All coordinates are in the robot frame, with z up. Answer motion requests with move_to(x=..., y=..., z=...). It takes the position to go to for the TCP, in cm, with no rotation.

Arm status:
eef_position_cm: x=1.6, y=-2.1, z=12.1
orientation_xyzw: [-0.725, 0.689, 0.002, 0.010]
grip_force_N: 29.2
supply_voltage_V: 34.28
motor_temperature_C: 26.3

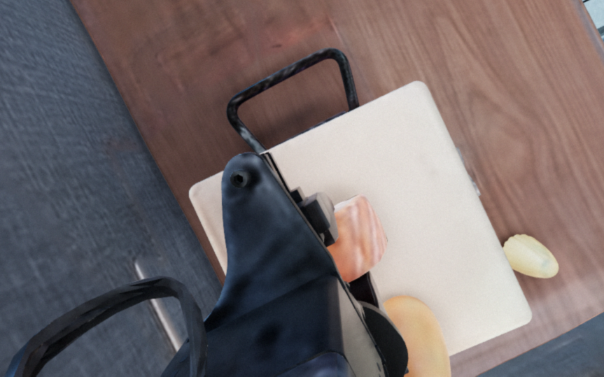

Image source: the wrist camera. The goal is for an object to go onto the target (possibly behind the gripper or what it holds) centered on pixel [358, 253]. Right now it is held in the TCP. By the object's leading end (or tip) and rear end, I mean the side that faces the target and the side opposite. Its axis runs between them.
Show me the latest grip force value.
29.2 N
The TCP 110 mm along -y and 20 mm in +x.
move_to(x=3.6, y=-13.1, z=12.1)
